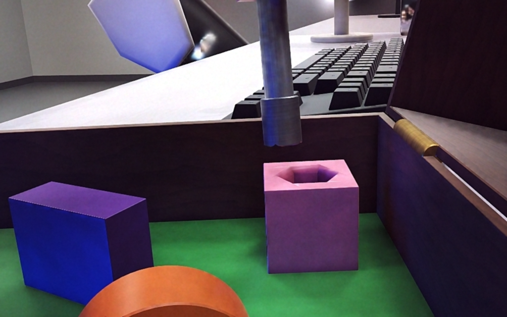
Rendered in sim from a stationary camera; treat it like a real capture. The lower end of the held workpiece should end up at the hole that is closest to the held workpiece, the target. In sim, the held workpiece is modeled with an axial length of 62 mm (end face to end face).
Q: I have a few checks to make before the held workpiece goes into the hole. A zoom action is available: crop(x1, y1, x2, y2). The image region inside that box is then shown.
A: crop(130, 0, 400, 270)
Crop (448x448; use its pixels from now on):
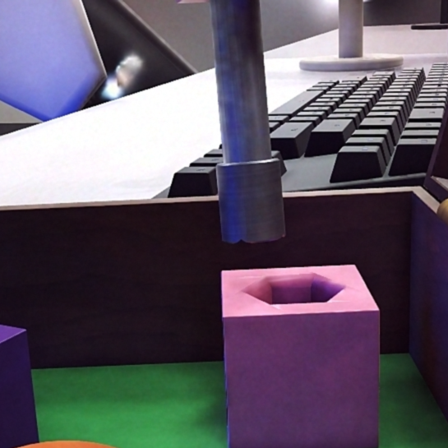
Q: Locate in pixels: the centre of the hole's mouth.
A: [293, 288]
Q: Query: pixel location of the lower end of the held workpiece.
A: [254, 239]
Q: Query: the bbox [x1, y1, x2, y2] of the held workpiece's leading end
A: [222, 234, 285, 244]
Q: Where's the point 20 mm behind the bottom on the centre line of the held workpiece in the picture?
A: [244, 127]
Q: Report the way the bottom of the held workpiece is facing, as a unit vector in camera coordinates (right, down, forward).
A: [0.09, 0.99, 0.14]
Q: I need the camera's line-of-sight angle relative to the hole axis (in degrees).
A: 72
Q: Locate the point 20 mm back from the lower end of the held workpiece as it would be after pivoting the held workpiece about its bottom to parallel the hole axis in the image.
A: [250, 127]
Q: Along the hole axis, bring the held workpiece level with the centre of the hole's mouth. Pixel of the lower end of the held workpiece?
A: [255, 284]
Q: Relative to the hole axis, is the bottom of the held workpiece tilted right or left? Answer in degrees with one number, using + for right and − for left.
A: 3
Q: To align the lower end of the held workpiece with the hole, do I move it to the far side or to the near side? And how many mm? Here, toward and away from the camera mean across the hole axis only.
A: 2.7 mm to the near side
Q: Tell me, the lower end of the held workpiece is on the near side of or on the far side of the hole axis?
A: Far side
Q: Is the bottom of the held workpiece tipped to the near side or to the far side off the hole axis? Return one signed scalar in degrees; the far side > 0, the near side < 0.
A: -8
